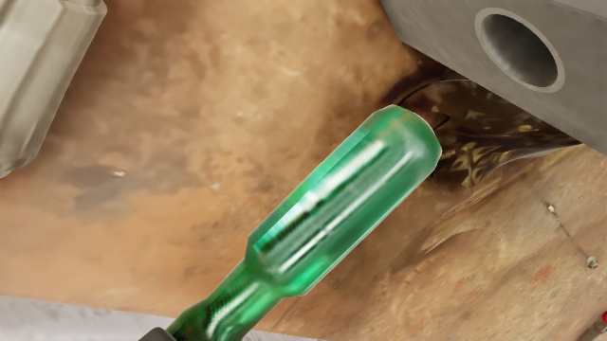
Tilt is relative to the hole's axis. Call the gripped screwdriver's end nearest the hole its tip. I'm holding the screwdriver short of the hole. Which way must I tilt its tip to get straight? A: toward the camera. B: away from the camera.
A
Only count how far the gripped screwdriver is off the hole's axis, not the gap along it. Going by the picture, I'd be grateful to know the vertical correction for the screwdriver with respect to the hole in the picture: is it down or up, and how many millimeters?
Down, 3 mm
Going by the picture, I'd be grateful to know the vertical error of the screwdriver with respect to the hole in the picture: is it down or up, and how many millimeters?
Up, 3 mm
